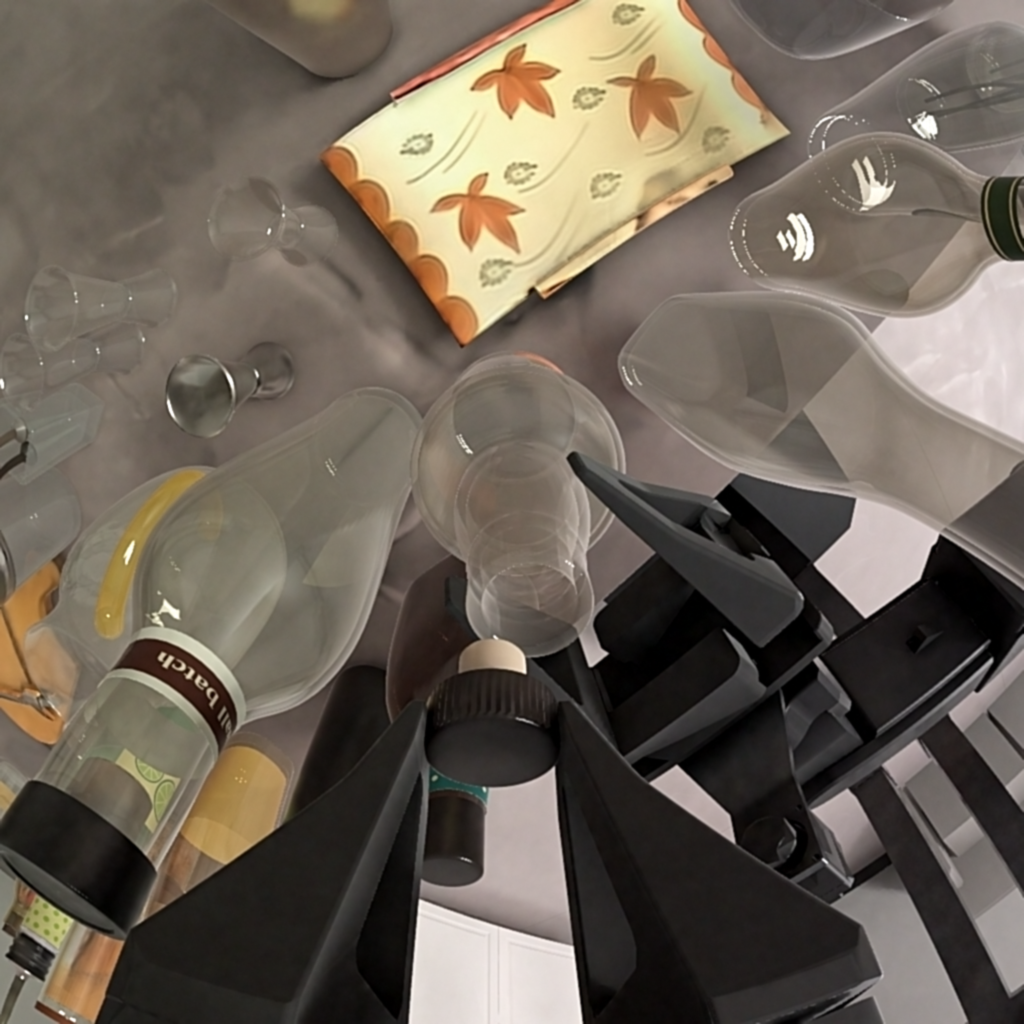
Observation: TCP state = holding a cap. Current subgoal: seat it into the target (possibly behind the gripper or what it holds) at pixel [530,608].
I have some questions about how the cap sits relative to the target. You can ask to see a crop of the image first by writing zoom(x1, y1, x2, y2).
zoom(350, 510, 670, 830)
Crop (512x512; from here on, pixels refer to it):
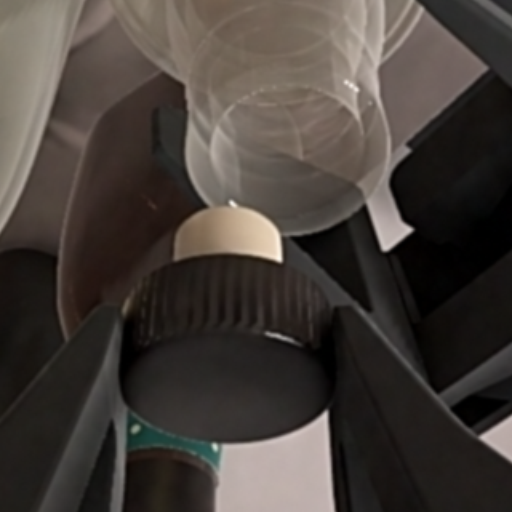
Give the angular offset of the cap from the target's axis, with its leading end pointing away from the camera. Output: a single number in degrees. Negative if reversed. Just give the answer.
-8.5
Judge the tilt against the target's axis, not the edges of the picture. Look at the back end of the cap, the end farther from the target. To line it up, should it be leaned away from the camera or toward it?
Toward it
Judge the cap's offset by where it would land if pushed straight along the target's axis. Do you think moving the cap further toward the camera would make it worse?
No
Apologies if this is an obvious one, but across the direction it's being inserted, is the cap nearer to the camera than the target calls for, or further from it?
further
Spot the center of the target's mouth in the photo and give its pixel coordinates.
(288,157)
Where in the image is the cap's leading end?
(227,238)
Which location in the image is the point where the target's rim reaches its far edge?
(288,219)
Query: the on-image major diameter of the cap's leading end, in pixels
104 px
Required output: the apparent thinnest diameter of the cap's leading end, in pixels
70 px
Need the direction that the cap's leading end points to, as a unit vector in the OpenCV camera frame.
[-0.02, -0.52, 0.86]
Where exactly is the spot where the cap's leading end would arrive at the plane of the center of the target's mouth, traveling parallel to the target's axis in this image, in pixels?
(228,219)
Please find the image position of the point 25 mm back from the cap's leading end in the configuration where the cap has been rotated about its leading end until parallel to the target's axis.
(225,362)
